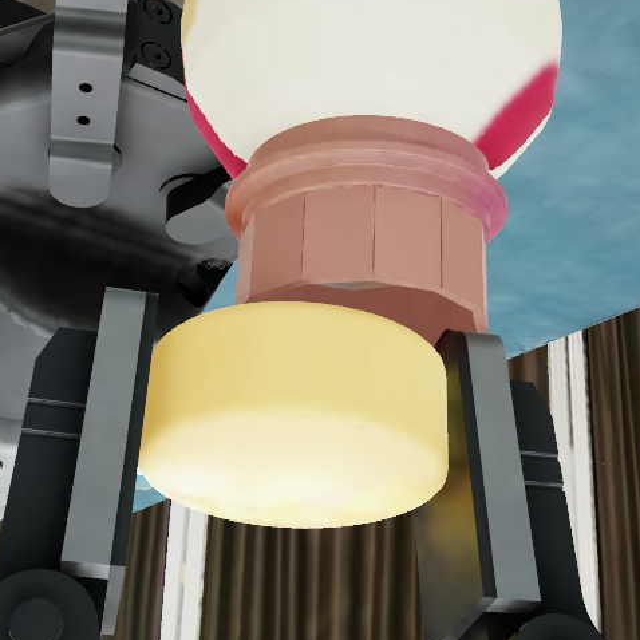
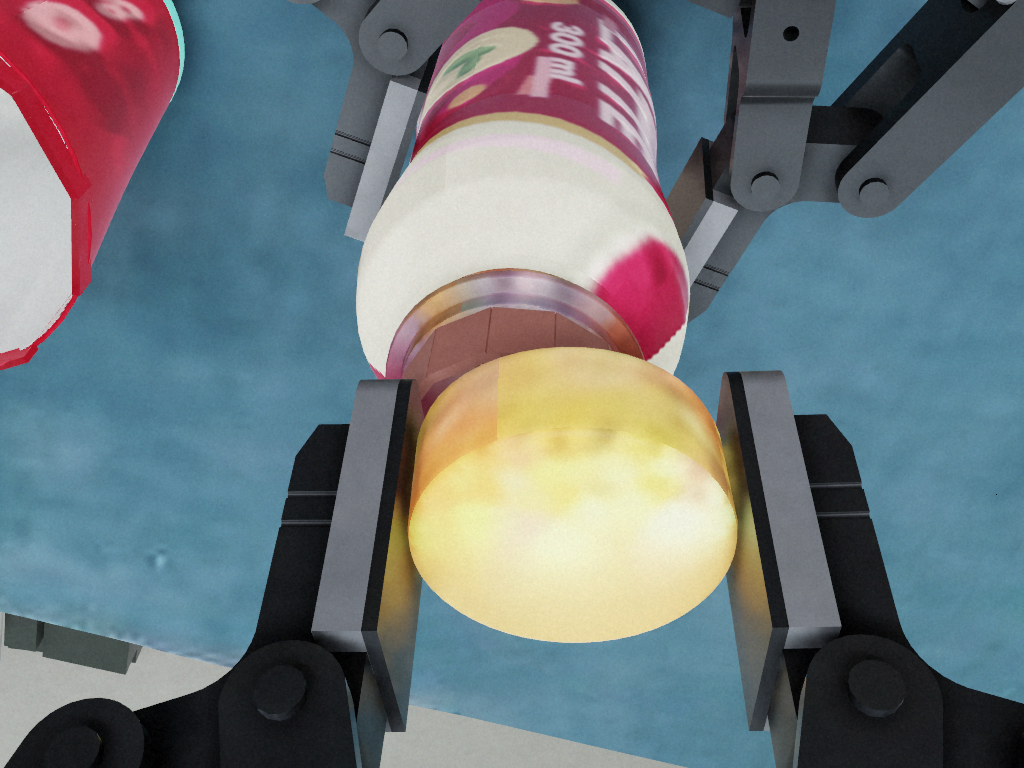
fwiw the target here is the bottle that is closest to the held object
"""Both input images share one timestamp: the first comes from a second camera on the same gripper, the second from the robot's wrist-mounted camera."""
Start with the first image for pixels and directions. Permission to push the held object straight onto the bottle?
Not yet. Swing the held object's rear end 7° to the far side, pivoting on its leading end. Move the held object 8 mm right and 2 mm to the near side. Then slide it straight on.
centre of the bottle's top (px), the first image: [360, 329]
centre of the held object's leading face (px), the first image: [299, 363]
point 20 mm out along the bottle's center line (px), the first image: [354, 480]
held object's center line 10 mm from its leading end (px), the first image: [297, 434]
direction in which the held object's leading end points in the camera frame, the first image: [0.04, -0.86, 0.51]
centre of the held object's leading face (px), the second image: [566, 455]
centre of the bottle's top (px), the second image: [512, 456]
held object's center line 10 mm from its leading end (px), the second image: [567, 513]
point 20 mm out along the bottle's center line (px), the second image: [507, 558]
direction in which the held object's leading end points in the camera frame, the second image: [0.03, -0.64, 0.77]
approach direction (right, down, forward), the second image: [0.03, -0.54, 0.84]
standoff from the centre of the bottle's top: 5 mm
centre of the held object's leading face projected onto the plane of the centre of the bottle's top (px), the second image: [566, 435]
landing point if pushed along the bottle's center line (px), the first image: [301, 331]
